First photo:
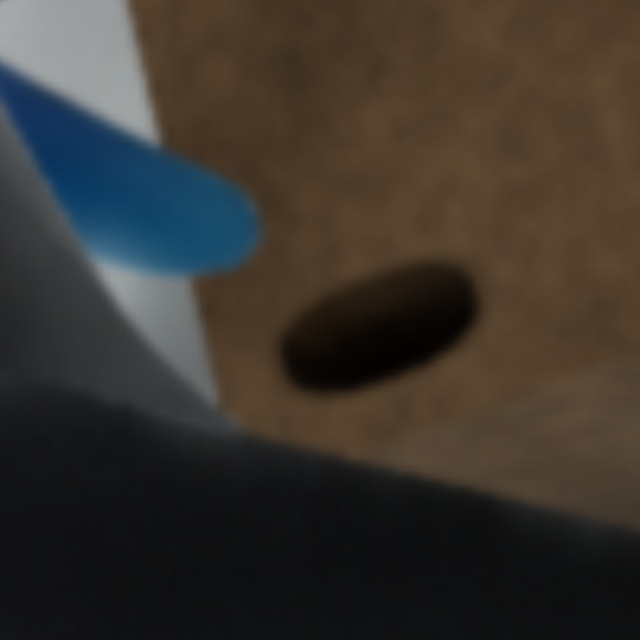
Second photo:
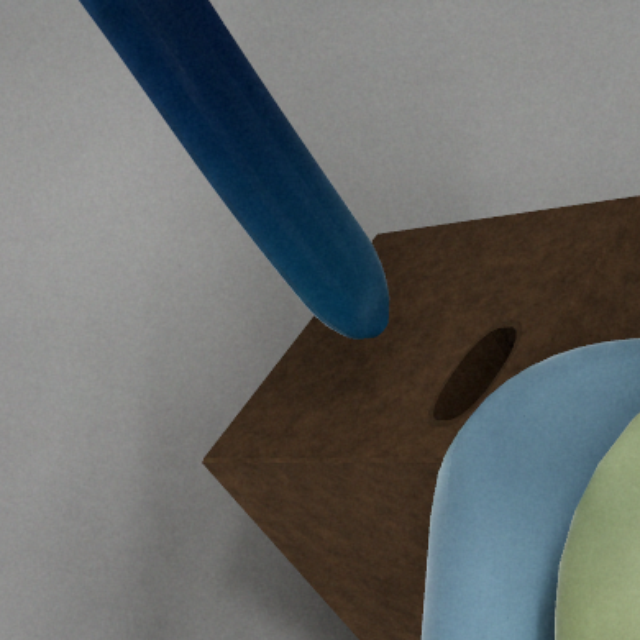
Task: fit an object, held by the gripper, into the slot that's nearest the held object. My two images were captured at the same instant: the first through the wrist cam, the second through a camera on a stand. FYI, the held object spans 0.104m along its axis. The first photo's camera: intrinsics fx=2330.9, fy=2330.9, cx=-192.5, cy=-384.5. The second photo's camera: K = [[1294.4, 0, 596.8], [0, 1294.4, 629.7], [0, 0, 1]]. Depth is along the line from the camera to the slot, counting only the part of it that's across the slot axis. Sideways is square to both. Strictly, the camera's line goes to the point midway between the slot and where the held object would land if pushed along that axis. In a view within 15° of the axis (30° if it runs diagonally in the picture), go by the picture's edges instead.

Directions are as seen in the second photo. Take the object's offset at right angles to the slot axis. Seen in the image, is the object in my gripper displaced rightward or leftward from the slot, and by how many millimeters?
Leftward, 6.4 mm
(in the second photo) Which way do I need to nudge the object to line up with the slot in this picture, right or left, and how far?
Right, 6.4 mm
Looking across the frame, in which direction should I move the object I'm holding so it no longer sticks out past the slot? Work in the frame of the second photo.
To the right.
